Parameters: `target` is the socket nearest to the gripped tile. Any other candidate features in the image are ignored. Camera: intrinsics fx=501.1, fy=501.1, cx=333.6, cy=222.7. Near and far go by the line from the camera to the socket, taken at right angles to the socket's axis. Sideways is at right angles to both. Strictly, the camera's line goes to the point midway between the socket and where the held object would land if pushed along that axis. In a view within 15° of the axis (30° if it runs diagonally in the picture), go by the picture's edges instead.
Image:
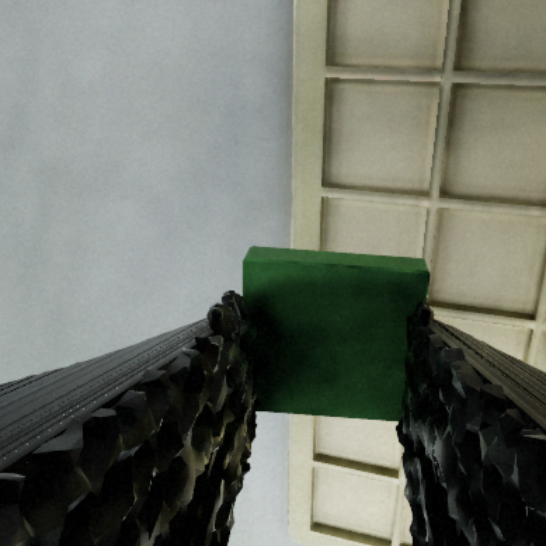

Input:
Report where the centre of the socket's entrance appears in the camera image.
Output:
[369, 251]
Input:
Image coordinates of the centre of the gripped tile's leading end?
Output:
[331, 328]
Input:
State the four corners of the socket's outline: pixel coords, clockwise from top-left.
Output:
[320, 195], [427, 206], [417, 305], [317, 291]
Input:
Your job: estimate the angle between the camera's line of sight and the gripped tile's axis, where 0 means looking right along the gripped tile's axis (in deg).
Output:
32
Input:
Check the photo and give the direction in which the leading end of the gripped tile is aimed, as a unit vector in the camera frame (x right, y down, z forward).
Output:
[0.03, -0.34, 0.94]
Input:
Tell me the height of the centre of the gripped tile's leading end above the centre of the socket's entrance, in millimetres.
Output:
54.8
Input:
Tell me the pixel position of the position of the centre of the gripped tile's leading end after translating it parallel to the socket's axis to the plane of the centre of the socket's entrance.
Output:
[383, 220]
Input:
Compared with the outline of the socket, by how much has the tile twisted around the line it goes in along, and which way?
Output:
Clockwise, 2°.
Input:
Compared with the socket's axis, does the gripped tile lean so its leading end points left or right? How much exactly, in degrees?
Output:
11° left
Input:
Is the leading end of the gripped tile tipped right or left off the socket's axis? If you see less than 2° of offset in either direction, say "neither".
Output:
left
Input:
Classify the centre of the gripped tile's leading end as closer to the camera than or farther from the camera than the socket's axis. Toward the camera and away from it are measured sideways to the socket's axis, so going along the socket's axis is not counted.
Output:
closer
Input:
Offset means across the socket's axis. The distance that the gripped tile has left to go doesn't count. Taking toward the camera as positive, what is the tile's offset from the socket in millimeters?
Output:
9.4 mm
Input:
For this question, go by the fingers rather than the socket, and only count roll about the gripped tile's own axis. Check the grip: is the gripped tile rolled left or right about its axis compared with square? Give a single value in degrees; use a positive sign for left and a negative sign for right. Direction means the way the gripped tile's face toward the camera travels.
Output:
-2
